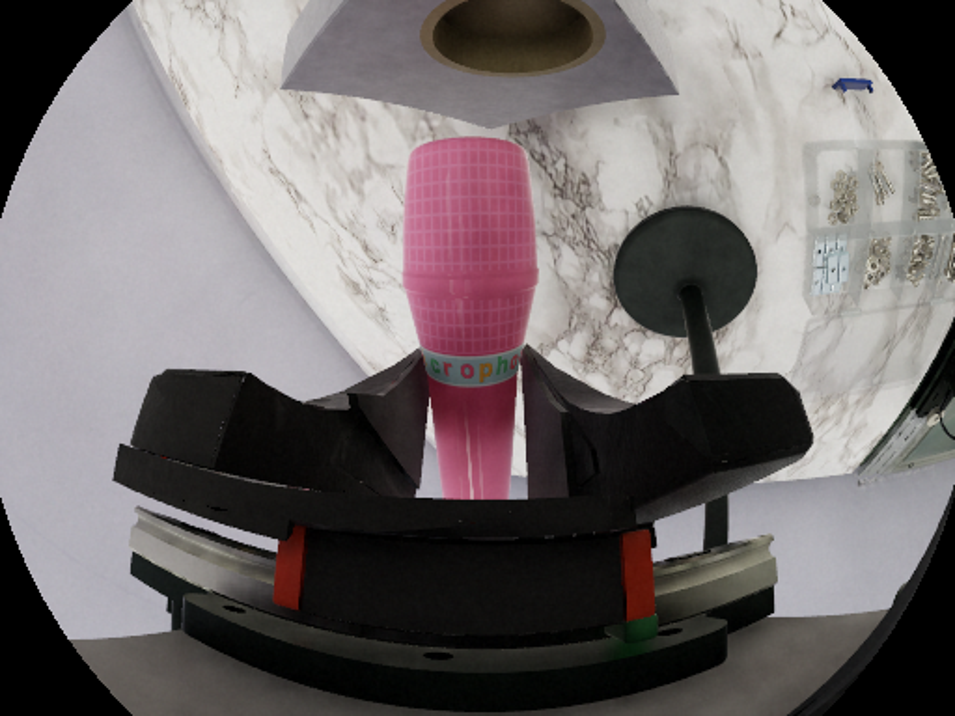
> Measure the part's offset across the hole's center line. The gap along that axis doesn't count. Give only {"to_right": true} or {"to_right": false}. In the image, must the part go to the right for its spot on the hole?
{"to_right": true}

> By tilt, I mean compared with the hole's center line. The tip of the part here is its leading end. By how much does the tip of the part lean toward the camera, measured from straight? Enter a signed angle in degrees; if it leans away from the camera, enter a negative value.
4.2°

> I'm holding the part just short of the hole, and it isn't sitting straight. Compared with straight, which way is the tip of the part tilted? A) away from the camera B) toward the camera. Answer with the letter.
B

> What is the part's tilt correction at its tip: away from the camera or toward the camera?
The tip needs 4.2° away from the camera.

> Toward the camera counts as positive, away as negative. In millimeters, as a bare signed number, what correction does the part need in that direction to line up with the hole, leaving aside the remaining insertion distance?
29.4
